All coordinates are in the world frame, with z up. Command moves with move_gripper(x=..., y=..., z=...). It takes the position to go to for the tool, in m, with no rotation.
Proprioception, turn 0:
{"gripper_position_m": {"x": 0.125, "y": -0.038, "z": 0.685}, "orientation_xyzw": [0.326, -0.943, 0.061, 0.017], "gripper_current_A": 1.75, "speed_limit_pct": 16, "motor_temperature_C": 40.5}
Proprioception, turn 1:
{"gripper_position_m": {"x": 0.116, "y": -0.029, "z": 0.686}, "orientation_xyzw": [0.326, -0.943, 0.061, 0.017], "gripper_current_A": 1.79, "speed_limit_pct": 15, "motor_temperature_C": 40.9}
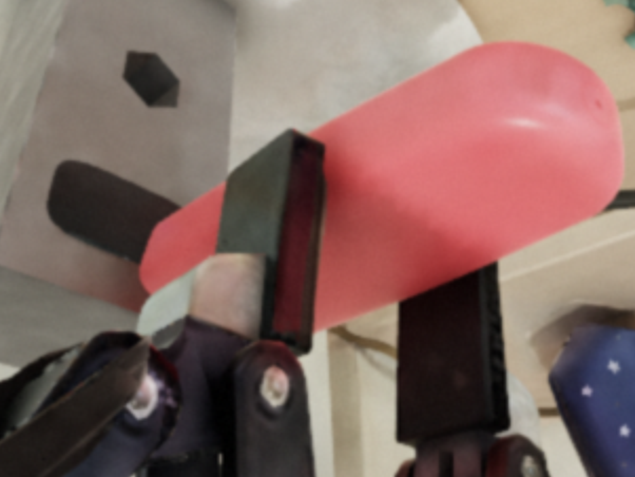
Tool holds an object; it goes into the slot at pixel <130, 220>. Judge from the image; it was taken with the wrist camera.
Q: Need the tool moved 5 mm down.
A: move_gripper(x=0.116, y=-0.029, z=0.681)

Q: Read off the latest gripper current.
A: 1.79 A

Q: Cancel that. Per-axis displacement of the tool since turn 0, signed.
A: {"x": -0.009, "y": 0.009, "z": 0.001}
